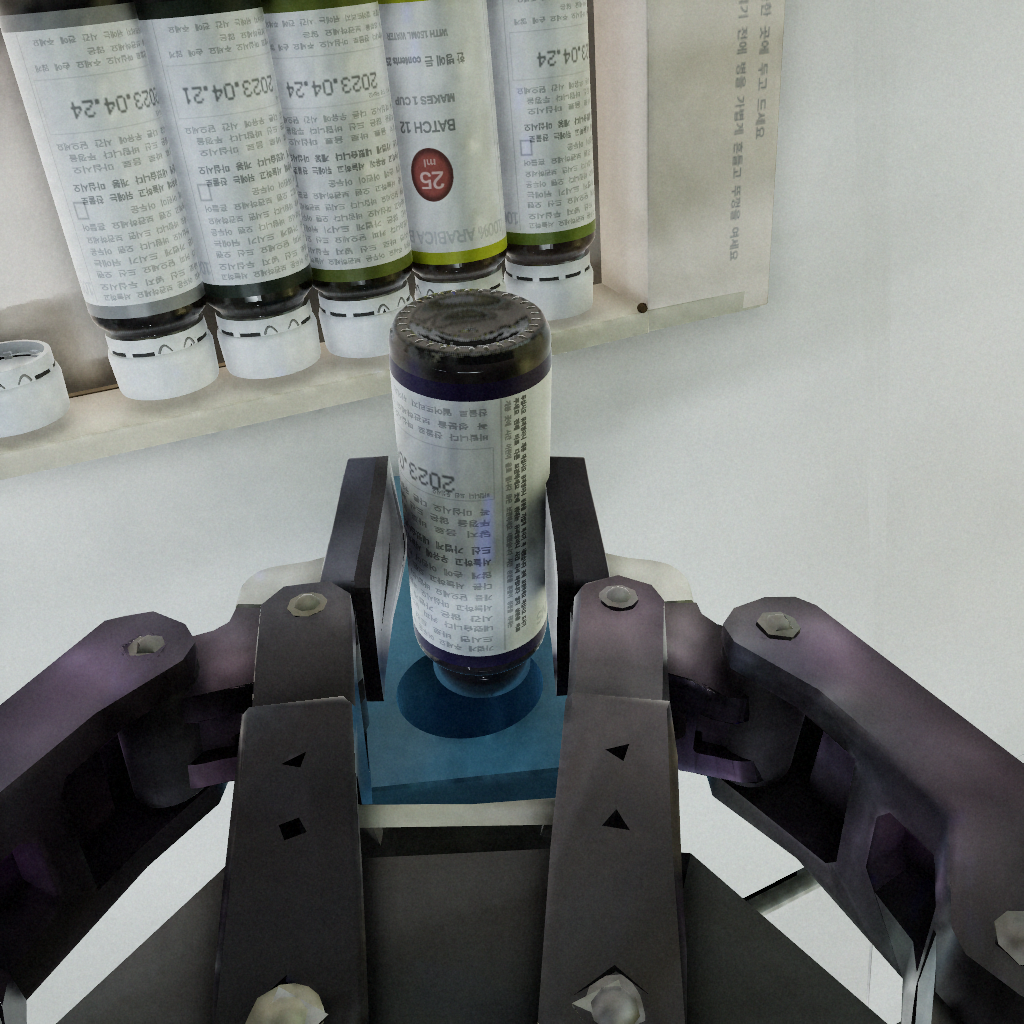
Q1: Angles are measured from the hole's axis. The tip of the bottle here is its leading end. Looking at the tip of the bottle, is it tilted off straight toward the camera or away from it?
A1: Away

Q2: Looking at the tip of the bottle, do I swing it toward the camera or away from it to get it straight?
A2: Toward

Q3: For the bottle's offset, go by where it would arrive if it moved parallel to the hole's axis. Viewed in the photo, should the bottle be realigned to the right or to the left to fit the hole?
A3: Left

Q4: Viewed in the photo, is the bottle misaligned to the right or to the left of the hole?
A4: Right

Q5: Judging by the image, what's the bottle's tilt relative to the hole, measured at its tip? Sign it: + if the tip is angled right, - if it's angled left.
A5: -3°

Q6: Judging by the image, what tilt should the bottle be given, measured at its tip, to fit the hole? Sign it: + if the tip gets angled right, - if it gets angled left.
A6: 3°
